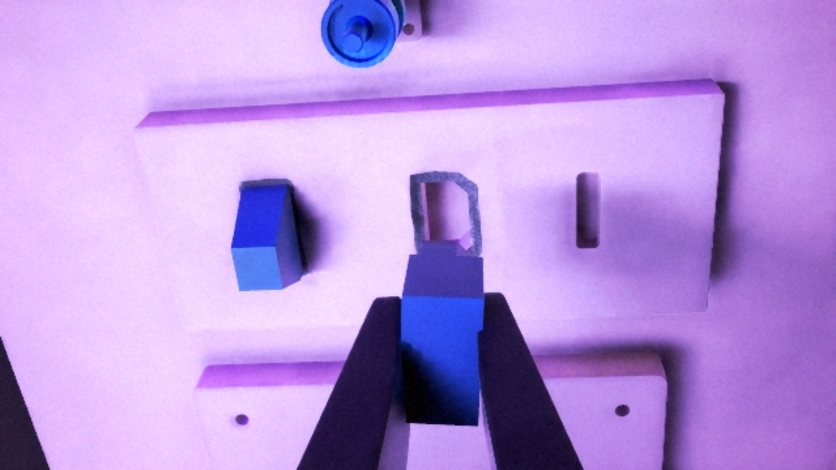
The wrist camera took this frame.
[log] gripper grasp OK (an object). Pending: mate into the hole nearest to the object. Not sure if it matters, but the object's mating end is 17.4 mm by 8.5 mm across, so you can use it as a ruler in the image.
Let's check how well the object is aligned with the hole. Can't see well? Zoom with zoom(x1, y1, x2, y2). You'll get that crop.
zoom(170, 10, 630, 470)
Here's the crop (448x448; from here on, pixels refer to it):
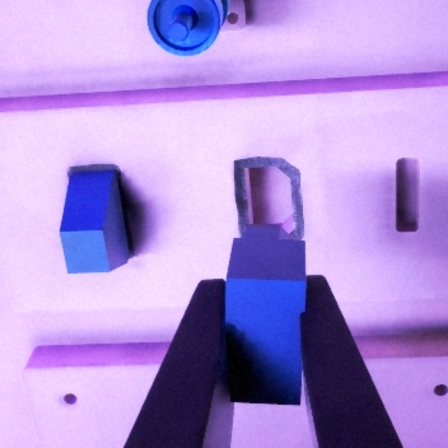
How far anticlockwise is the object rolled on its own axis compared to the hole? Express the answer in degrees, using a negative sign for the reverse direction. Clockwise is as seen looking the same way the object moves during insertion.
-5.3
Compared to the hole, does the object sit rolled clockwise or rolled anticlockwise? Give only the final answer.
clockwise
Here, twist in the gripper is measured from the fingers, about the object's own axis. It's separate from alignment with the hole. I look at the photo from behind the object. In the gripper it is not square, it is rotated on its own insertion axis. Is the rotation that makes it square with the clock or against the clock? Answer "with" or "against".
against
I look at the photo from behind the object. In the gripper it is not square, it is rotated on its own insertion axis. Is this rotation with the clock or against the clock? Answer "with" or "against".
with
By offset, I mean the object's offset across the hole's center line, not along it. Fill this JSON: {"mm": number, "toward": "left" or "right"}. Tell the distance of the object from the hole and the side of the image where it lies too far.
{"mm": 1, "toward": "right"}
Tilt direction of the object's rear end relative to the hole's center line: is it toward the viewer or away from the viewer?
toward
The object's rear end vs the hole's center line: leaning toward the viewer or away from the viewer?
toward
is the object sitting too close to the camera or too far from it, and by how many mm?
too close to the camera, 5 mm
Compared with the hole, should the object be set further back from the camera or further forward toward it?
Further back
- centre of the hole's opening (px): (269, 206)
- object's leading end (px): (269, 271)
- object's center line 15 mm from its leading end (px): (266, 310)
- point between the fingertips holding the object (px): (255, 292)
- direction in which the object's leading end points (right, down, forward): [0.06, -0.36, 0.93]
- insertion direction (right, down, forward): [0.07, -0.47, 0.88]
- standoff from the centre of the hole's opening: 34 mm
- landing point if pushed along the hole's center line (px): (275, 186)
